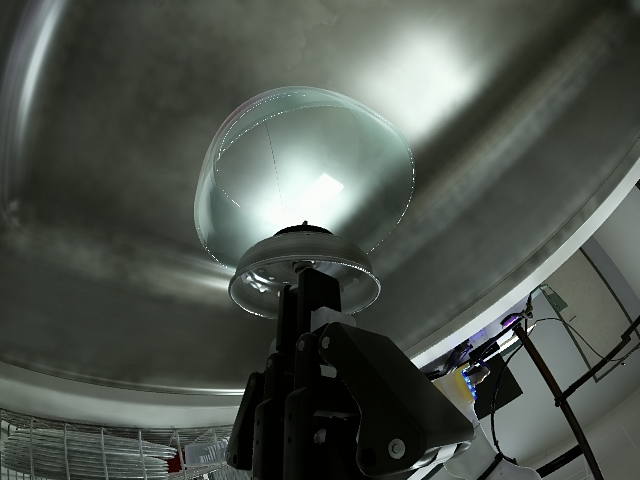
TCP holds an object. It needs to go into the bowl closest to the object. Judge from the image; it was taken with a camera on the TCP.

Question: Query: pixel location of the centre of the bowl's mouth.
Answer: [313, 213]

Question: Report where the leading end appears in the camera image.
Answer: [303, 224]

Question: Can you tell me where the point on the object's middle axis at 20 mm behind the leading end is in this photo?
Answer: [303, 251]

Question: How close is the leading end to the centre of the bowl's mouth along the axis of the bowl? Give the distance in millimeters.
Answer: 8 mm

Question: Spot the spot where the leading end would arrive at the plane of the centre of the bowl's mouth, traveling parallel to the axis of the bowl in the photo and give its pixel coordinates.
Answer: [300, 215]

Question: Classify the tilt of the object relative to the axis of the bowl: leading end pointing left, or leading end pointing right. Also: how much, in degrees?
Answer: 16° right

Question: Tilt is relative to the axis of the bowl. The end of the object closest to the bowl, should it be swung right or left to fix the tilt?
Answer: It should be swung left.

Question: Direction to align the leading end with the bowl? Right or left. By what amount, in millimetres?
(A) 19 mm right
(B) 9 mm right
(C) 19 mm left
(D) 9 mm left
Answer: B

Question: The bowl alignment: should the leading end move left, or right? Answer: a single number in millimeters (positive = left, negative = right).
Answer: -9

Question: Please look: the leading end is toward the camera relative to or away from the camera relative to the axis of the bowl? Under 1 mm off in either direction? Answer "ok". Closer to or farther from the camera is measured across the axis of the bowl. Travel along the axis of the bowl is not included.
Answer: Toward

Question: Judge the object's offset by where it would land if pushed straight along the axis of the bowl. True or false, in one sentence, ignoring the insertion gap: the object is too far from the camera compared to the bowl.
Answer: False, it is not too far from the camera.

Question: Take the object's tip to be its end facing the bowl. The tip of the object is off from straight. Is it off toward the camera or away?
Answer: toward

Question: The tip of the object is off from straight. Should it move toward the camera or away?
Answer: away
